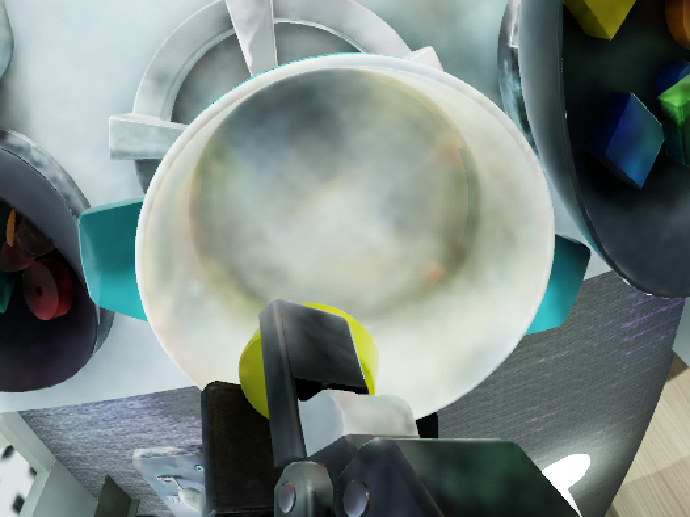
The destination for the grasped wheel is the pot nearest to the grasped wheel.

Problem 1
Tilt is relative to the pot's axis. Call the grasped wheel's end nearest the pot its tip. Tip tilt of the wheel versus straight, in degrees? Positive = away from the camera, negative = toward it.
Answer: +7°
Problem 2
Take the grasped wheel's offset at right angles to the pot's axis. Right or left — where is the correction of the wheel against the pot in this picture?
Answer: Right
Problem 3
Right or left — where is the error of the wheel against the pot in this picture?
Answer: Left
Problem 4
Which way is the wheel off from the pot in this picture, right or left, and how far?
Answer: Left, 14 mm
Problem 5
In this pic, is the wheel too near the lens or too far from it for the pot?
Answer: Too far
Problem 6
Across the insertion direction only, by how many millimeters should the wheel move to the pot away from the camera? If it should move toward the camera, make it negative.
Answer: -17 mm
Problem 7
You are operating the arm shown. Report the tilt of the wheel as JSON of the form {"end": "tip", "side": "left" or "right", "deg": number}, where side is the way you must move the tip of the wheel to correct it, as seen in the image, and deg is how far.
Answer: {"end": "tip", "side": "left", "deg": 15}
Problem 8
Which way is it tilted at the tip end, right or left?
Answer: right
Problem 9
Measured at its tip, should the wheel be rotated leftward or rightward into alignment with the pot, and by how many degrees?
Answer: Leftward, 15°
